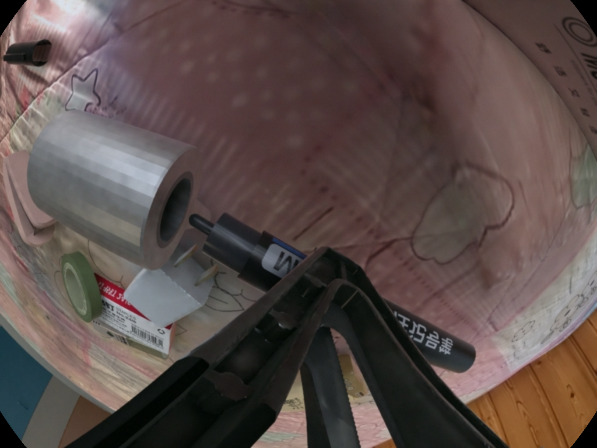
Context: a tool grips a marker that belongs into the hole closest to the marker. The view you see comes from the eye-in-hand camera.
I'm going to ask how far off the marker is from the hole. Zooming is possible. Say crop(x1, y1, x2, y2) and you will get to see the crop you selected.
crop(130, 140, 330, 340)
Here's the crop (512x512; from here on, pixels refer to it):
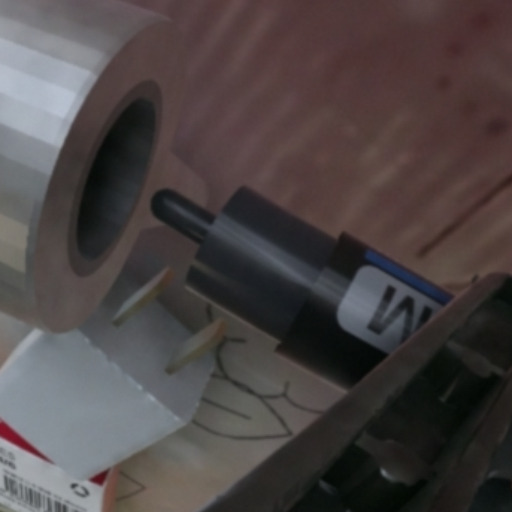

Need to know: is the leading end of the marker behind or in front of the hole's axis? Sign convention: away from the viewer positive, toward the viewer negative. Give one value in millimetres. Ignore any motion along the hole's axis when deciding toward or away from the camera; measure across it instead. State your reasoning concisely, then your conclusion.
Leading end at (152, 196), hole at (118, 179)
Gap along the axis ≈ 2.6 mm
Pushed straight in, it lands at (129, 187)
Its miss has a component of 13.4 px away from the viewer
Scale that way ≈ 3.03 px/mm
Offset = 13.4 / 3.03 = 4.4 mm
Final answer: 4.4

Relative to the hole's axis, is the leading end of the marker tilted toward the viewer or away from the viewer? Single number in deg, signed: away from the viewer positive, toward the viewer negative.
1

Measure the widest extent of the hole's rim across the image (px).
174 px

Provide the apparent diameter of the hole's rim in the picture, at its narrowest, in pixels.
53 px

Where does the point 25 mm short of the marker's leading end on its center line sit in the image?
(369, 325)

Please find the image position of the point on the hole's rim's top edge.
(150, 99)

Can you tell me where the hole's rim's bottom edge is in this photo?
(89, 261)

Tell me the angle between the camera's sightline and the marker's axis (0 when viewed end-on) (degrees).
75 degrees

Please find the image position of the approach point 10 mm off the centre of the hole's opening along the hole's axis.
(214, 217)

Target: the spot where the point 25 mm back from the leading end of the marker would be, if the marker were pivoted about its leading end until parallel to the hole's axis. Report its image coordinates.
(387, 284)

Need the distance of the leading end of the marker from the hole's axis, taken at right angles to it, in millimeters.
4.4 mm
